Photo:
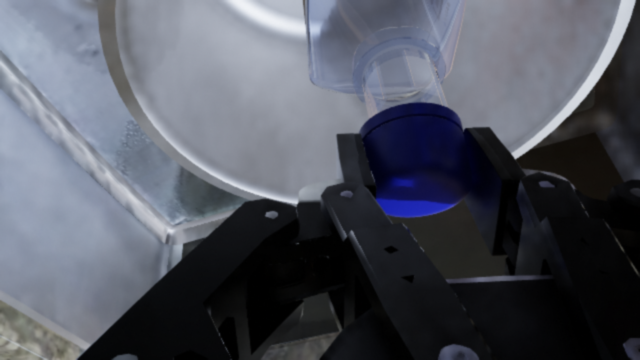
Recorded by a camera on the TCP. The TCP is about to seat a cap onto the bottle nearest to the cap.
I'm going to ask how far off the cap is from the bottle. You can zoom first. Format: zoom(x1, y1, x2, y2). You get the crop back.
zoom(320, 30, 500, 210)
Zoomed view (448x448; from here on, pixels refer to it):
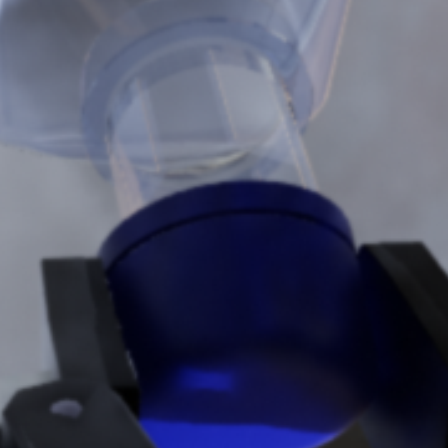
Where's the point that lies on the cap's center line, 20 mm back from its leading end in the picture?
[245, 401]
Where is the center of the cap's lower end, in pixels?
[222, 259]
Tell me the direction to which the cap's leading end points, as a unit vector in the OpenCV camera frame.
[-0.06, -0.86, 0.50]
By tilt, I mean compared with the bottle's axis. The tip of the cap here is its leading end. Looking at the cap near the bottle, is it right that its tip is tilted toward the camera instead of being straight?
Yes
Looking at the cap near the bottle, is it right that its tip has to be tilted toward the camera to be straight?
No
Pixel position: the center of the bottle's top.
[224, 218]
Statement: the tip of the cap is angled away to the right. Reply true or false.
true
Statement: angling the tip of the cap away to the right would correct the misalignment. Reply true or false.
false
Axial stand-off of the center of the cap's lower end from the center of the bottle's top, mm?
9.6 mm
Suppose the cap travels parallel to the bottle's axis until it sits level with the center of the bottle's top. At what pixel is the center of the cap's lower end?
[208, 205]
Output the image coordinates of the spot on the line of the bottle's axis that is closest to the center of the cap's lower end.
[238, 272]
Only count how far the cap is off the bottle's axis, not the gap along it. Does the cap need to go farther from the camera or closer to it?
Farther from the camera, by 3.0 mm.
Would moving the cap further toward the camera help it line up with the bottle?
No
